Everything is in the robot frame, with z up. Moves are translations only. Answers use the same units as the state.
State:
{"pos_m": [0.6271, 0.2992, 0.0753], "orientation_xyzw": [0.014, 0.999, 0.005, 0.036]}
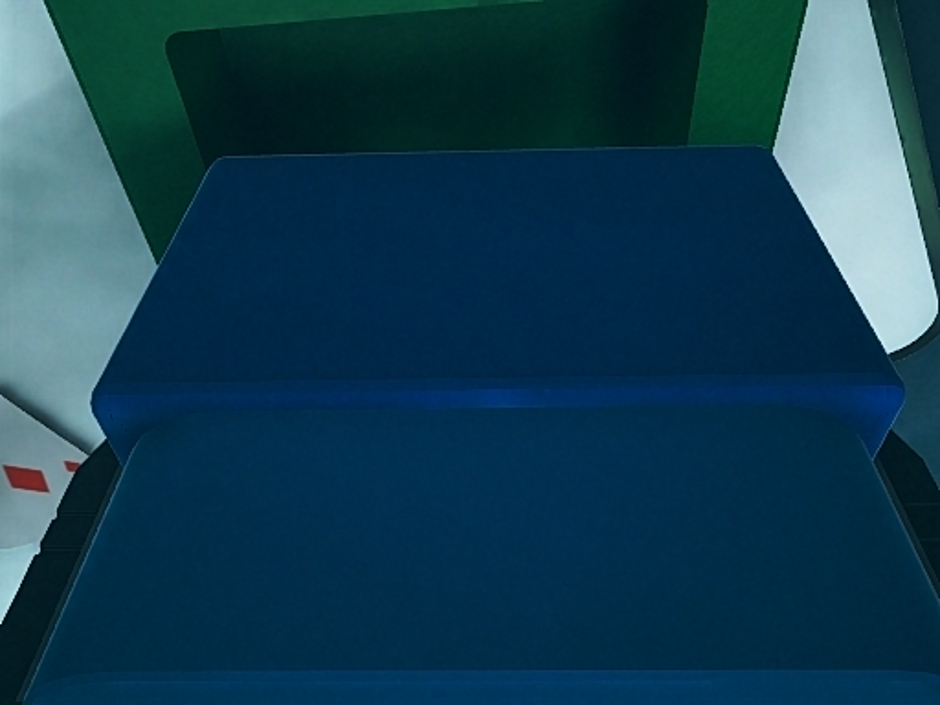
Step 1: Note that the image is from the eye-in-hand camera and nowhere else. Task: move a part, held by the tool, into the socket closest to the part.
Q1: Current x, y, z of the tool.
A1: [0.6271, 0.2992, 0.0753]
